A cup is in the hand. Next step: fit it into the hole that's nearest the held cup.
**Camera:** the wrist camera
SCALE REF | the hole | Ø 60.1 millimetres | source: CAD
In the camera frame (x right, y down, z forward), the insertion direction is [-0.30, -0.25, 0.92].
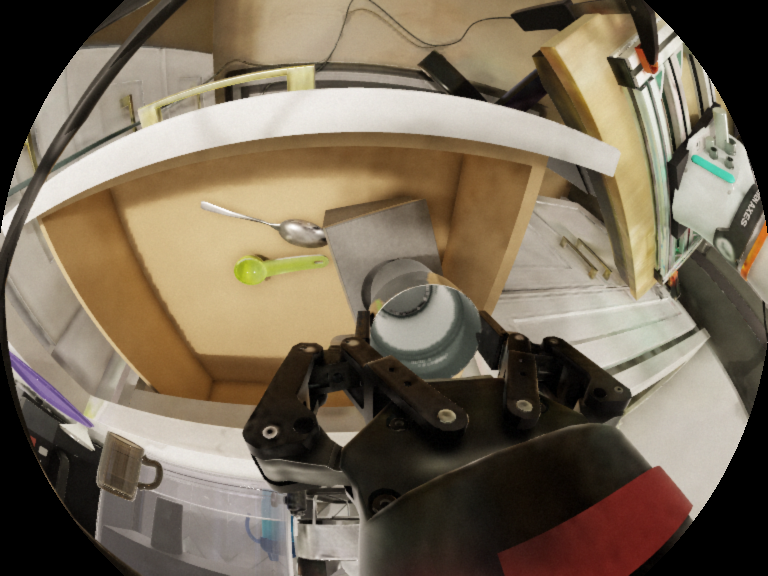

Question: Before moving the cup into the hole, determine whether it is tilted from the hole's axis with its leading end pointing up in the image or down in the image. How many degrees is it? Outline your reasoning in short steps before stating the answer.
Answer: Leading end at (402, 288)
50 mm back along its center line: (412, 309)
If it were straight, that would be at (427, 305)
The difference has a component of 2.7 px down in the image
At about 1.28 px/mm, that's 2.7 / 1.28 = 2.1 mm
Its rear end leans asin(2.1 / 50) = 2° that way, so its leading end points up in the image
Answer: 2° up

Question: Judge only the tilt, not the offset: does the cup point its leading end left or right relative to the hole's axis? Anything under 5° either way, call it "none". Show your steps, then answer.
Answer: Leading end at (402, 288)
50 mm back along its center line: (412, 309)
If it were straight, that would be at (427, 305)
The difference has a component of 13.7 px left
At about 1.23 px/mm, that's 13.7 / 1.23 = 11.1 mm
Its rear end leans asin(11.1 / 50) = 13° that way, so its leading end points right
Answer: Right

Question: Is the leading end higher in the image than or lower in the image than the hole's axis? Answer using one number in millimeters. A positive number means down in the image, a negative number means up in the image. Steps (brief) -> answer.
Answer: Leading end at (402, 288), hole at (392, 291)
Gap along the axis ≈ 6.6 mm
Pushed straight in, it lands at (400, 287)
Its miss has a component of 3.8 px up in the image
Scale that way ≈ 1.04 px/mm
Offset = 3.8 / 1.04 = 3.7 mm
Answer: -3.7
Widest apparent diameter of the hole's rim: 65 px
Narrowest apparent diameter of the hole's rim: 58 px
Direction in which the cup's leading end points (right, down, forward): [-0.08, -0.30, 0.95]
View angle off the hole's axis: 25°
